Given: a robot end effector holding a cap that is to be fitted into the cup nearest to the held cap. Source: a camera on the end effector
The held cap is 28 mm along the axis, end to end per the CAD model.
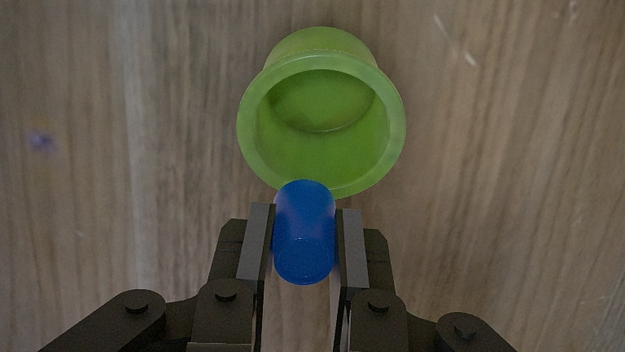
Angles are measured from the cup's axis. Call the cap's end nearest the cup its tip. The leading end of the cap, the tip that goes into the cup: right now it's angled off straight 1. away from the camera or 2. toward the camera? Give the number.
1

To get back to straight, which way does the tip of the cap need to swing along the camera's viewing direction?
Toward the camera

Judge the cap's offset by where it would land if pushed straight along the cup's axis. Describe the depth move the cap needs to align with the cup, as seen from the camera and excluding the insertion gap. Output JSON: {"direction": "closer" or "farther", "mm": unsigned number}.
{"direction": "closer", "mm": 15}

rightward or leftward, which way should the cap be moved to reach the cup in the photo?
rightward

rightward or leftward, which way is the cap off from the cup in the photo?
leftward
